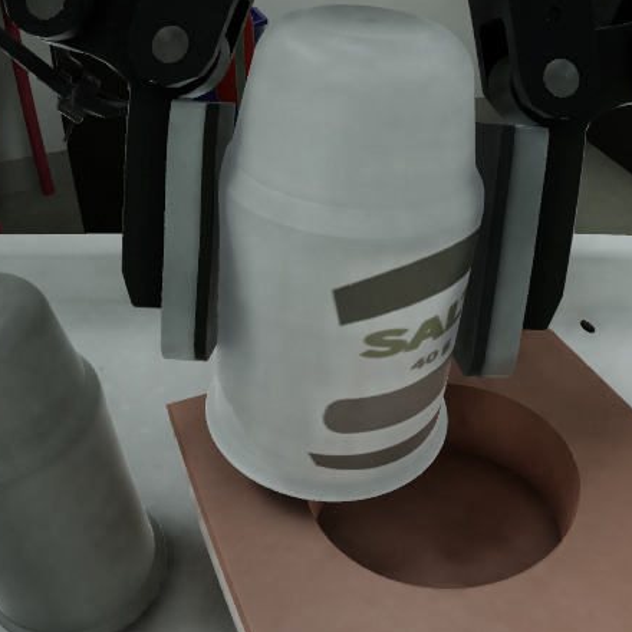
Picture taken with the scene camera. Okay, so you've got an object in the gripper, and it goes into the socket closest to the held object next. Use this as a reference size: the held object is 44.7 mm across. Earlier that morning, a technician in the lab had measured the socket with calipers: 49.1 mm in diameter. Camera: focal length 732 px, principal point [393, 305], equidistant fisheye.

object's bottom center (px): [326, 413]
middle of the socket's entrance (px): [443, 473]
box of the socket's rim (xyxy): [306, 383, 579, 588]
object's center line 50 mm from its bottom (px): [352, 167]
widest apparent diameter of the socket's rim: 275 px
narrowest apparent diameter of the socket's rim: 204 px
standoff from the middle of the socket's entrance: 4 mm
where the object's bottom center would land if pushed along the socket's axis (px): [327, 428]
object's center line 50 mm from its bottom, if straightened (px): [312, 163]

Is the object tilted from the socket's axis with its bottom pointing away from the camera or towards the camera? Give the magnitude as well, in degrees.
away, 1°

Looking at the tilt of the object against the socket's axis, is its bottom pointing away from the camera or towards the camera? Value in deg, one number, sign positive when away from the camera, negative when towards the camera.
+1

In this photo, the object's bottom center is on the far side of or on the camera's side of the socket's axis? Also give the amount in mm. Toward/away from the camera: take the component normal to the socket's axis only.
far side, 12 mm

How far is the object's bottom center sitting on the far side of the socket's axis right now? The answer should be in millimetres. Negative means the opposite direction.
+12
